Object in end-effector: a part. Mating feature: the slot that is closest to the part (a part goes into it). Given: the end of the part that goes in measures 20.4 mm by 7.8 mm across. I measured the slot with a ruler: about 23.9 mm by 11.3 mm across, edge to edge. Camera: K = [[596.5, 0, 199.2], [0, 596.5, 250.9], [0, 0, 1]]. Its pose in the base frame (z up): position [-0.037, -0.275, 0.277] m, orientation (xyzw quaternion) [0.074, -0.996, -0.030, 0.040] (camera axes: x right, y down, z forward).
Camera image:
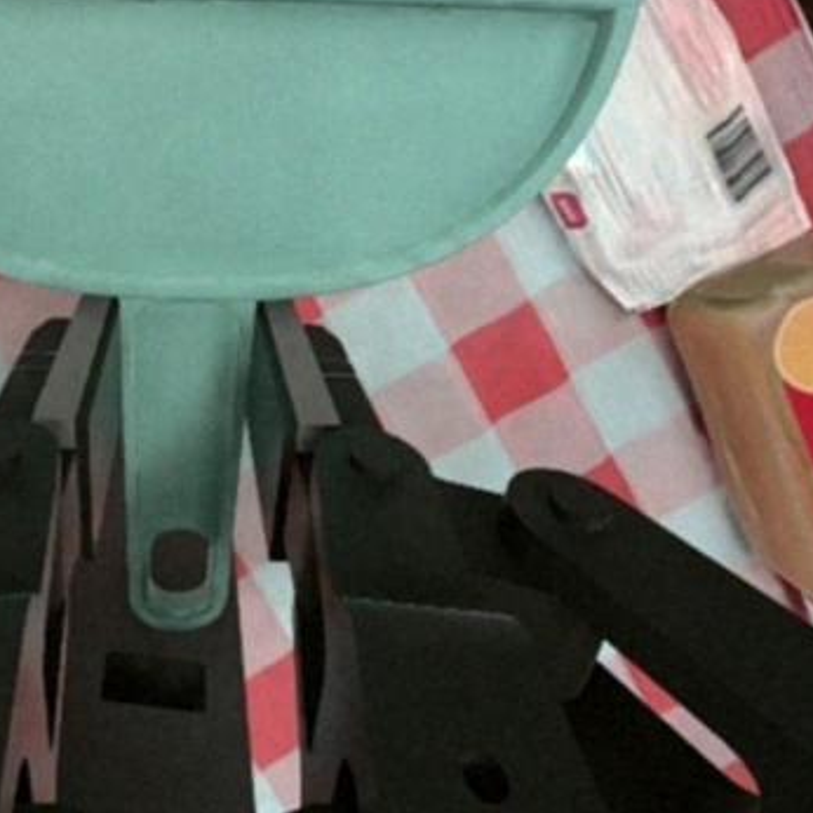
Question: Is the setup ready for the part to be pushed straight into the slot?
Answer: No. Swing the part's back end 10° right and 2° farther from the camera, pivoting on its leading end. Then slide it straight in.
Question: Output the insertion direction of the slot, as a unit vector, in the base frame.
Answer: [0.05, 0.95, -0.31]
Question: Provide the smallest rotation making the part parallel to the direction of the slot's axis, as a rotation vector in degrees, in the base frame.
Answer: [0, -3, -10]
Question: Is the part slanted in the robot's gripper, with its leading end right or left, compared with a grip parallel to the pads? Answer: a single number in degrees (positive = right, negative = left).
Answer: 0
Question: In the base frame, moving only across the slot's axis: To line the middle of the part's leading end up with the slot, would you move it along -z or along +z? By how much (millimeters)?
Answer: 0.6 mm -z
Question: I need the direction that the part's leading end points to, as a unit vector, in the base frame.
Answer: [-0.13, 0.94, -0.30]
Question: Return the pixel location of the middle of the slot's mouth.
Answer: (154, 680)
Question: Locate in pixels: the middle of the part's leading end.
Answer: (177, 615)
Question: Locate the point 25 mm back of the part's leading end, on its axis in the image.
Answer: (180, 526)
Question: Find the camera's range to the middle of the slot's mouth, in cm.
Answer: 16.9 cm
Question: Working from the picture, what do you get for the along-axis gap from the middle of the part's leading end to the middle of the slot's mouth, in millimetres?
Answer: 22.6
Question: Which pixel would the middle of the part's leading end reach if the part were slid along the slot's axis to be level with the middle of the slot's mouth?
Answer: (157, 683)
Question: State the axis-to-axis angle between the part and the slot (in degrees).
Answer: 10
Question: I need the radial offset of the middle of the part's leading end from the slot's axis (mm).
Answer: 1.0
